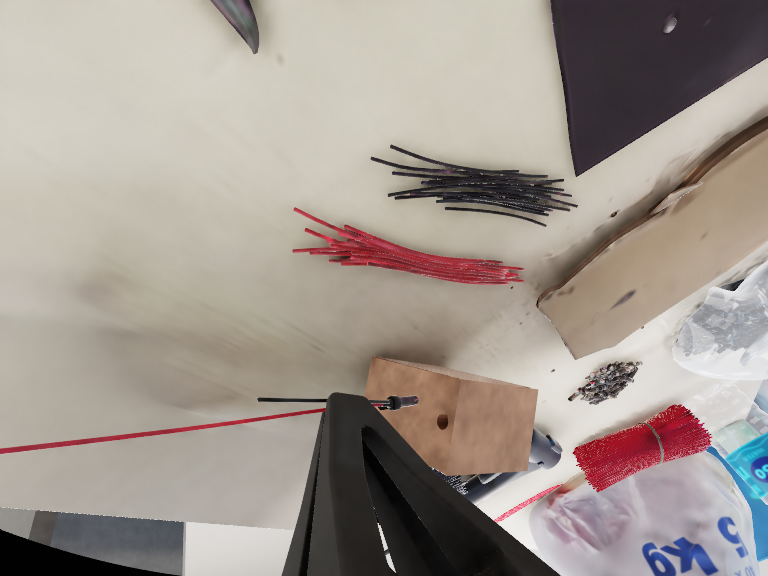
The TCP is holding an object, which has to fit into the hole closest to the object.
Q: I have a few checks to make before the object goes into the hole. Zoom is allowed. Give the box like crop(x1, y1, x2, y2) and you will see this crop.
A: crop(350, 340, 470, 460)
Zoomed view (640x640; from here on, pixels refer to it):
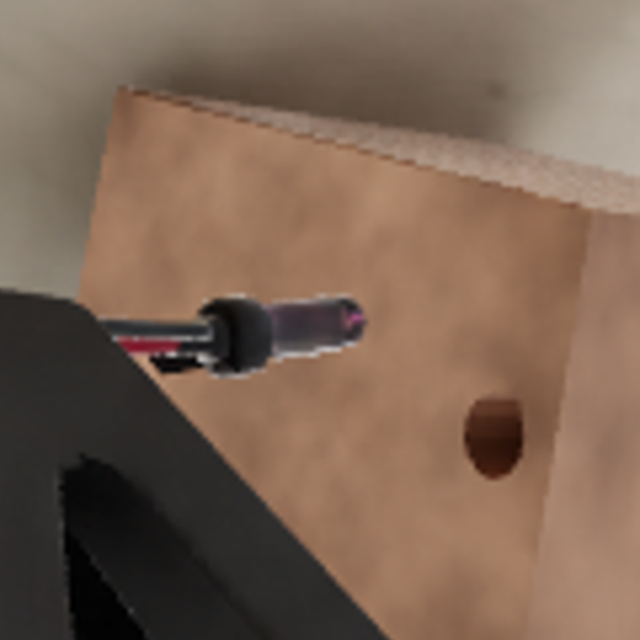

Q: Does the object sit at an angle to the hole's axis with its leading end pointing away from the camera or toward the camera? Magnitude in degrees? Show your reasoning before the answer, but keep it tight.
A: If it were straight, the object would be seen about 48° from end-on
It's seen about 42° from end-on
Its rear end leans 48 - 42 = 6° toward the camera, so its leading end points away from the camera
=> Away, 6°

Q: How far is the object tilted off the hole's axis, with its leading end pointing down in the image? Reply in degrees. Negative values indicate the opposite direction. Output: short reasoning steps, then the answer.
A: Leading end at [353, 320]
20 mm back along its center line: [163, 342]
If it were straight, that would be at [143, 302]
The difference has a component of 38.2 px down in the image
At about 14.69 px/mm, that's 38.2 / 14.69 = 2.6 mm
Its rear end leans asin(2.6 / 20) = 7° that way, so its leading end points up in the image
=> -7

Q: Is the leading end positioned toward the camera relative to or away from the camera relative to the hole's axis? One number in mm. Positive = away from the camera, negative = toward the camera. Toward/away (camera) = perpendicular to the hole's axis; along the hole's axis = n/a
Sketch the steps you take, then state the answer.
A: Leading end at [353, 320], hole at [495, 432]
Gap along the axis ≈ 14.8 mm
Pushed straight in, it lands at [491, 332]
Its miss has a component of 6.3 px away from the camera
Scale that way ≈ 9.02 px/mm
Offset = 6.3 / 9.02 = 0.7 mm
=> 0.7

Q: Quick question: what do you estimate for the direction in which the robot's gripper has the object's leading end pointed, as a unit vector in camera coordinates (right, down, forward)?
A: [0.72, 0.11, 0.68]
